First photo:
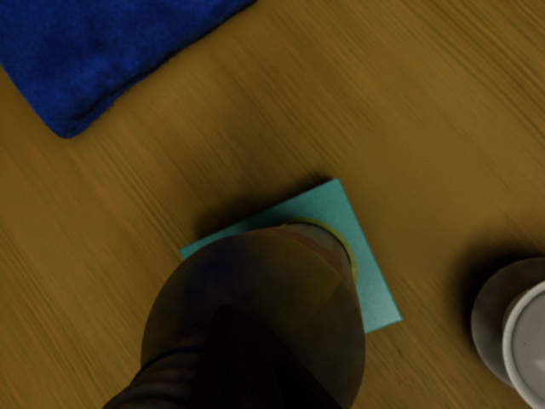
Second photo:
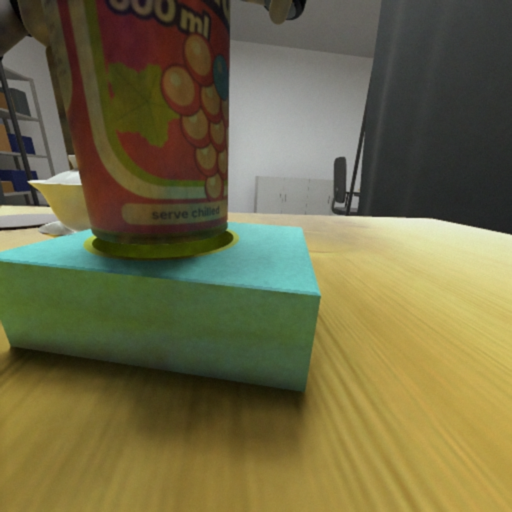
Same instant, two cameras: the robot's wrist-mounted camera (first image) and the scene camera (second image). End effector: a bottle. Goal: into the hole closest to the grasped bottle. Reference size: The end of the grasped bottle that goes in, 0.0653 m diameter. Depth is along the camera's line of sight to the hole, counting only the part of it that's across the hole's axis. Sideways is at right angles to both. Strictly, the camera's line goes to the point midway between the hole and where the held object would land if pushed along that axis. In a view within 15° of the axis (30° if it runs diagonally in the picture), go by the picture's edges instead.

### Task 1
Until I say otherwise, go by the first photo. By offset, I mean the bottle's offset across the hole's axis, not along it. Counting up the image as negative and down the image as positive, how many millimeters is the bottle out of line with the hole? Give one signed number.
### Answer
-1.0 mm
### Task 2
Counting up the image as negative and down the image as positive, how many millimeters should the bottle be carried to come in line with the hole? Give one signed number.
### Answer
+1.0 mm
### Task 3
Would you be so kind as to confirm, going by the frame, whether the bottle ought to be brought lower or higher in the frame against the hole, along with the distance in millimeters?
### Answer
Lower, 1.0 mm
